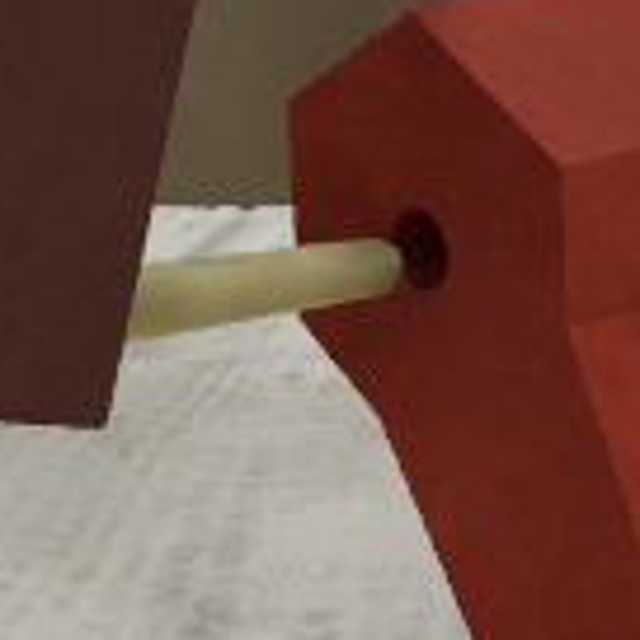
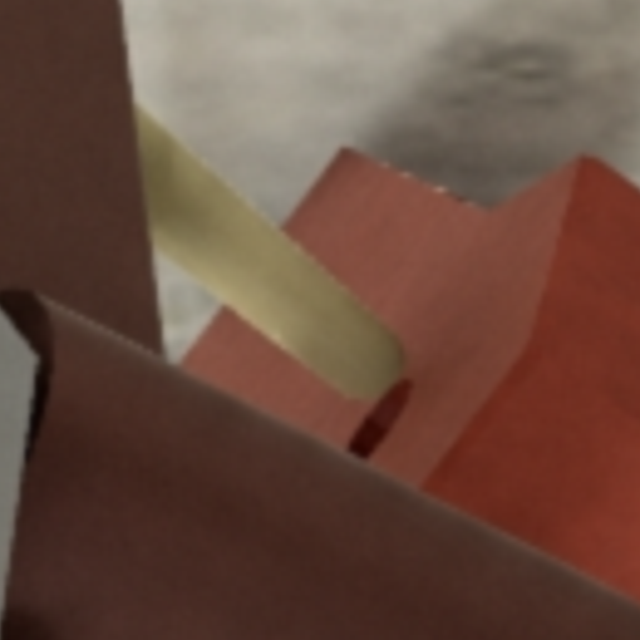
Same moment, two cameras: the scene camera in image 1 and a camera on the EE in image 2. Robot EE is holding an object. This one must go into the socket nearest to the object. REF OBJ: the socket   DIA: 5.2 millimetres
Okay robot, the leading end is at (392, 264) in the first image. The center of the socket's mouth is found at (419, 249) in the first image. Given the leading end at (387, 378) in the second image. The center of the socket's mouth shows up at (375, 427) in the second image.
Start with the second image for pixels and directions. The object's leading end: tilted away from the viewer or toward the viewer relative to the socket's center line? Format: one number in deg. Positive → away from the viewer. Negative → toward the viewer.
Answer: 6
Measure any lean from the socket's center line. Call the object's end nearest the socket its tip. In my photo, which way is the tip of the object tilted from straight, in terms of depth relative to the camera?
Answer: Away from the camera
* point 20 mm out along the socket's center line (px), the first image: (140, 318)
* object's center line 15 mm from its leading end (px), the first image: (172, 297)
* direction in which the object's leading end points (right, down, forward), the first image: [0.92, -0.11, 0.39]
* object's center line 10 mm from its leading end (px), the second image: (213, 234)
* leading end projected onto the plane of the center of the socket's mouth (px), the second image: (402, 389)
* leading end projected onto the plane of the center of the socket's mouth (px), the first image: (402, 261)
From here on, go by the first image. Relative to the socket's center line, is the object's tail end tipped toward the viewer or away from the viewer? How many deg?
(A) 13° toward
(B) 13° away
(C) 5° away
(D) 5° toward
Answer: C
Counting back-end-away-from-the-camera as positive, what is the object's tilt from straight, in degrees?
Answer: 5 degrees
